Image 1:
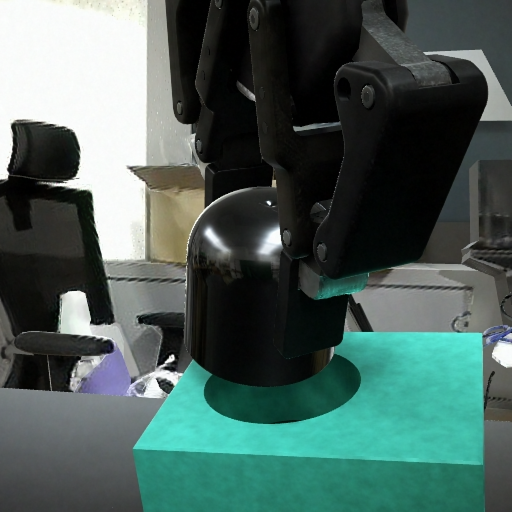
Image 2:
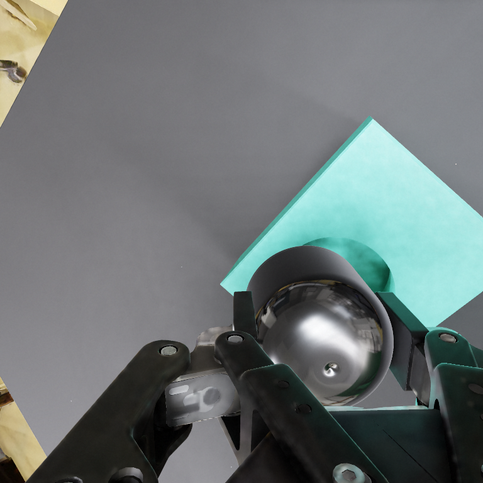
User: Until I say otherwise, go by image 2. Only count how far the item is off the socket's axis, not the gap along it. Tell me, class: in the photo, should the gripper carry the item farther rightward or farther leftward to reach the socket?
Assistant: It should carry it farther rightward.
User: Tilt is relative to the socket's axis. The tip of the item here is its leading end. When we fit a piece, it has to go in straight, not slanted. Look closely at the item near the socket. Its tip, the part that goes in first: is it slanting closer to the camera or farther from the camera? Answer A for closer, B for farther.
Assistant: B
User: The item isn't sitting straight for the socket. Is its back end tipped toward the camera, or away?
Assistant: Toward
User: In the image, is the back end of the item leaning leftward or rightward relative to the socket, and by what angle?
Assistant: Rightward, 15°
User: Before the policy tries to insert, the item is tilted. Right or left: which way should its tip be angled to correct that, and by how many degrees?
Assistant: Right, 15 degrees
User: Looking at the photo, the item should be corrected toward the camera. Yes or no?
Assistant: Yes
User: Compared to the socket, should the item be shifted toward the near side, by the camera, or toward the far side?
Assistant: Toward the near side, 2 mm.
